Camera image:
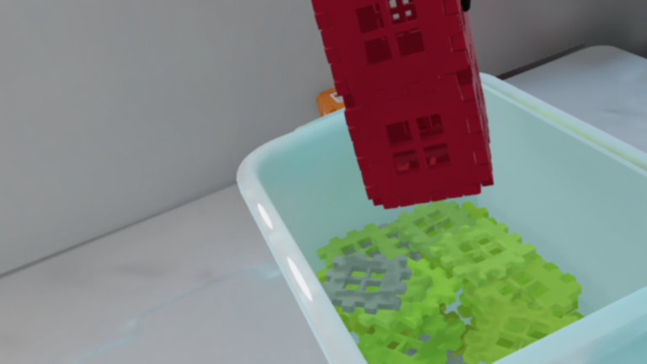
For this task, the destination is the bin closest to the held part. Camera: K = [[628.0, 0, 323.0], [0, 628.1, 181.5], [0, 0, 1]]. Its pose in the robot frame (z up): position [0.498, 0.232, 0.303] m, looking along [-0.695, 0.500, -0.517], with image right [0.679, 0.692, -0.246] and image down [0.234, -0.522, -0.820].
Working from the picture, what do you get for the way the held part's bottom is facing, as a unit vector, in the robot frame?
[0.15, -0.09, -0.98]
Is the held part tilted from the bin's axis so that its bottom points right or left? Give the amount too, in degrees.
3° right
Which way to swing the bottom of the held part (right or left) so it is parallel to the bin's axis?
left
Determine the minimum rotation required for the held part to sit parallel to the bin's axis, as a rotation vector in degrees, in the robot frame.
[5, 9, 0]
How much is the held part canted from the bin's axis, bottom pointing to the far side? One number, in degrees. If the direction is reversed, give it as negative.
-10
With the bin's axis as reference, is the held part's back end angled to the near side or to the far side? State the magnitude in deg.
10° to the far side
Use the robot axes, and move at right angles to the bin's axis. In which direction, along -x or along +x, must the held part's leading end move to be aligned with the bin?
-x
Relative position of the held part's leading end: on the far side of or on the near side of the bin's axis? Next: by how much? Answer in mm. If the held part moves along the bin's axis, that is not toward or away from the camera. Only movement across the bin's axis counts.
0.1 mm to the far side
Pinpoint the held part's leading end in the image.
(436, 156)
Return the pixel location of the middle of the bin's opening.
(438, 184)
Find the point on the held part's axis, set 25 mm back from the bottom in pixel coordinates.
(425, 109)
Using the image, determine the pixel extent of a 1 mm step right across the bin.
2.0
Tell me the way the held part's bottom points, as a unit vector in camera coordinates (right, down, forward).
[0.28, 0.89, 0.36]
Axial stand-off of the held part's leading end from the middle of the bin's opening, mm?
16.5 mm
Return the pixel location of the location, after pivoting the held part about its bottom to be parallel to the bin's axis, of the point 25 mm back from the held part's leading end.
(428, 112)
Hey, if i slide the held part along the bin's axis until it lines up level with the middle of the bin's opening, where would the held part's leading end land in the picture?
(441, 184)
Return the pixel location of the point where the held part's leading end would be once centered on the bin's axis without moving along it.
(433, 157)
